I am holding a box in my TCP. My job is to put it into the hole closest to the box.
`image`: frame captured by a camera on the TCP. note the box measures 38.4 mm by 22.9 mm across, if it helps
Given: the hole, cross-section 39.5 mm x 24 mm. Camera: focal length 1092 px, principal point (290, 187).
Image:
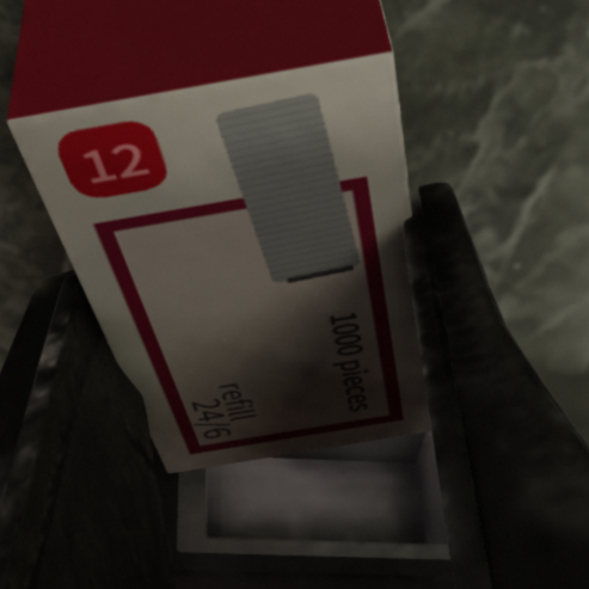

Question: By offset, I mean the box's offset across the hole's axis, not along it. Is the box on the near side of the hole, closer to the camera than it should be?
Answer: Yes

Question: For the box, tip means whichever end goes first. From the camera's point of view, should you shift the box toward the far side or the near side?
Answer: The far side
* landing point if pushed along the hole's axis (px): (271, 481)

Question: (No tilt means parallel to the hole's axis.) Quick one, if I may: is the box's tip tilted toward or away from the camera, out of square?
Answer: Away

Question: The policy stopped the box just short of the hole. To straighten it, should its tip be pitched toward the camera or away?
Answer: Its tip should be pitched toward the camera.

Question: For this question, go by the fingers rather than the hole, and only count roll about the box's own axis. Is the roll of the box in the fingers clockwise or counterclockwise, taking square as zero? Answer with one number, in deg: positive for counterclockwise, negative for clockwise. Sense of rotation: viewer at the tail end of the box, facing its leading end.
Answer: 4.9
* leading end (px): (294, 386)
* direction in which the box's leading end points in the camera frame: [0.15, 0.69, 0.70]

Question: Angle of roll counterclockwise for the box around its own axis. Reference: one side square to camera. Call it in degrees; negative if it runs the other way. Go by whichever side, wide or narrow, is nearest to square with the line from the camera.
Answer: -7.4
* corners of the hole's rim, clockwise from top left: (206, 409), (430, 420), (453, 544), (205, 537)

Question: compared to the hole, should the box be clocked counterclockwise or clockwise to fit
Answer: clockwise

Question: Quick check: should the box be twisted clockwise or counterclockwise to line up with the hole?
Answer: clockwise
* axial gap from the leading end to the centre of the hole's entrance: 25 mm

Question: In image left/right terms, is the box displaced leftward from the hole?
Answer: Yes

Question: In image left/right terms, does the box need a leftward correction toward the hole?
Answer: No
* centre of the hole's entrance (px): (325, 475)

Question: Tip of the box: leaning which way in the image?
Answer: Right

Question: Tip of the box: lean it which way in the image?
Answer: Left
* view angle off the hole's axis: 35.2°
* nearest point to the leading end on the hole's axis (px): (352, 380)
